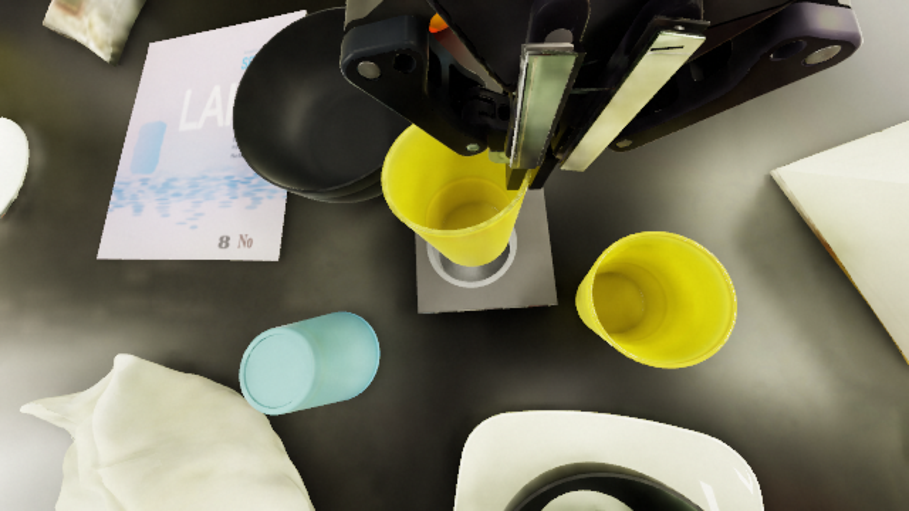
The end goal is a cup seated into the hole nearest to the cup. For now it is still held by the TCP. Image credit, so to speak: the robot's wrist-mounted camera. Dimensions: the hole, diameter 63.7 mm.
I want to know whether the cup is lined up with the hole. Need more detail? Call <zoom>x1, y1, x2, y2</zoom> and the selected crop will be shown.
<zoom>390, 130, 570, 310</zoom>
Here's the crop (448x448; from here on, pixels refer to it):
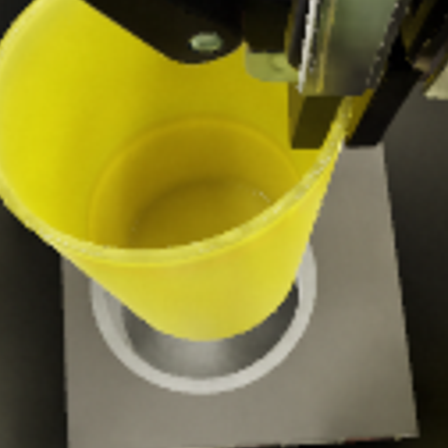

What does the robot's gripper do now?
Tilt the cup's upper end 10° down in the image, pivoting on its leading end. Move the cup 3 mm left and 4 mm down in the image. Then slide it straight in.

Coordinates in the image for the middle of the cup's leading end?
[207, 256]

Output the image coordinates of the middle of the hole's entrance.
[200, 280]

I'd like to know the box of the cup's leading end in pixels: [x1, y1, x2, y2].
[119, 177, 298, 341]

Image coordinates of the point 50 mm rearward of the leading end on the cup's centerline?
[182, 170]

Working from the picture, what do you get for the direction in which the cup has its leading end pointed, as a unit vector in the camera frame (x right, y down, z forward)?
[0.18, 0.35, 0.92]

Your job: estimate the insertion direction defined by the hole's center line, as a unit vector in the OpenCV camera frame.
[0.15, 0.19, 0.97]

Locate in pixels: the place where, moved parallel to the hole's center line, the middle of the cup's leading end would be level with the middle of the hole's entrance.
[210, 267]

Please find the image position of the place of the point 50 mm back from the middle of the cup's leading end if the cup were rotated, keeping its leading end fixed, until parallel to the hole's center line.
[189, 201]

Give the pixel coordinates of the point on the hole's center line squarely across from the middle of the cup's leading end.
[196, 269]
